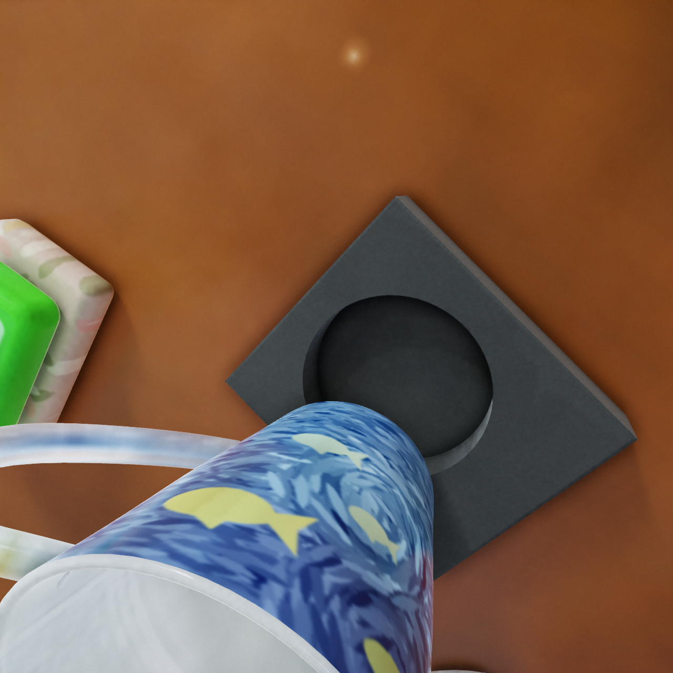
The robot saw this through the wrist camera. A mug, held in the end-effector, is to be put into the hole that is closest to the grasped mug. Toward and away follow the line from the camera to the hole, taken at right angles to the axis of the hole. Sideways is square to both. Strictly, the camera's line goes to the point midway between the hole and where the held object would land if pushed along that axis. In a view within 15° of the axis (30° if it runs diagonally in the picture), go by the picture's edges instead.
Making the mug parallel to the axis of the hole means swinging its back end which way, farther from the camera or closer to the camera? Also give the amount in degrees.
4° closer
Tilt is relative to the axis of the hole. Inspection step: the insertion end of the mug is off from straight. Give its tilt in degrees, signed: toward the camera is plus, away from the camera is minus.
4°
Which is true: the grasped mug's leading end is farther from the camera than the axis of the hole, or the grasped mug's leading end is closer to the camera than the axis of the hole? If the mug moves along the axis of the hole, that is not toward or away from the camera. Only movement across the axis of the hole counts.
farther
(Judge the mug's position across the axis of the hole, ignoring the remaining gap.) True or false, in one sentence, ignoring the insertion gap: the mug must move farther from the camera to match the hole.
False, it must not move farther from the camera.
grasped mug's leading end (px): (346,479)
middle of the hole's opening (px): (393,390)
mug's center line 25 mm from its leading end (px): (322,519)
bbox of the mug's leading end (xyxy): [267, 399, 432, 553]
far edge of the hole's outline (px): (350,462)
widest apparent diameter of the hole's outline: 194 px
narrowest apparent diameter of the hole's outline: 178 px
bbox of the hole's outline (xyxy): [302, 295, 492, 478]
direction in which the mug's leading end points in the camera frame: [0.32, -0.30, 0.90]
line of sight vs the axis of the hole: 22°
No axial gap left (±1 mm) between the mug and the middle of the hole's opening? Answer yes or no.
no
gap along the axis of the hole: 13 mm
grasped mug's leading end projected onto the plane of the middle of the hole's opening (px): (354,464)
